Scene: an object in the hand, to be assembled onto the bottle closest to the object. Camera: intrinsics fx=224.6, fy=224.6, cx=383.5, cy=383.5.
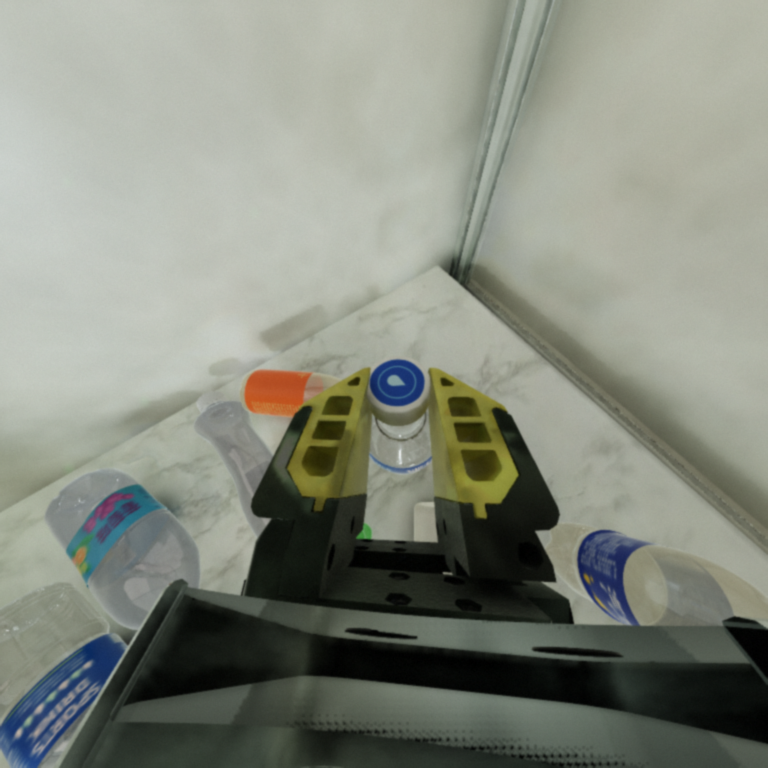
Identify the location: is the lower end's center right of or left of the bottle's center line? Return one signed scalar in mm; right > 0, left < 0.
-0.4
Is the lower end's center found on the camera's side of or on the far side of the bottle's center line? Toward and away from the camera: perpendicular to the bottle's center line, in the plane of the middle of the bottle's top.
far side
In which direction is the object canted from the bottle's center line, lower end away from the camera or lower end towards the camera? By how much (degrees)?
towards, 8 deg
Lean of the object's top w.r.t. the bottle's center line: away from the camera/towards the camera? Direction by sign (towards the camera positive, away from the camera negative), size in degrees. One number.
-8
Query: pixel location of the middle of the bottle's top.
(399, 408)
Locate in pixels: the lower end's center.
(398, 397)
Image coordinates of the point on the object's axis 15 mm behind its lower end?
(396, 381)
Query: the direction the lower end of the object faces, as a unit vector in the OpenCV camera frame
[0.09, 0.51, 0.86]
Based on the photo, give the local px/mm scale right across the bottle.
1.9
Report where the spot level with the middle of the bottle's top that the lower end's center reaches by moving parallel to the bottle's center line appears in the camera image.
(398, 403)
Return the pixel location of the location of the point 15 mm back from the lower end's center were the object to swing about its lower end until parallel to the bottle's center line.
(397, 385)
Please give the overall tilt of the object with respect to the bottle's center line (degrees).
8 deg
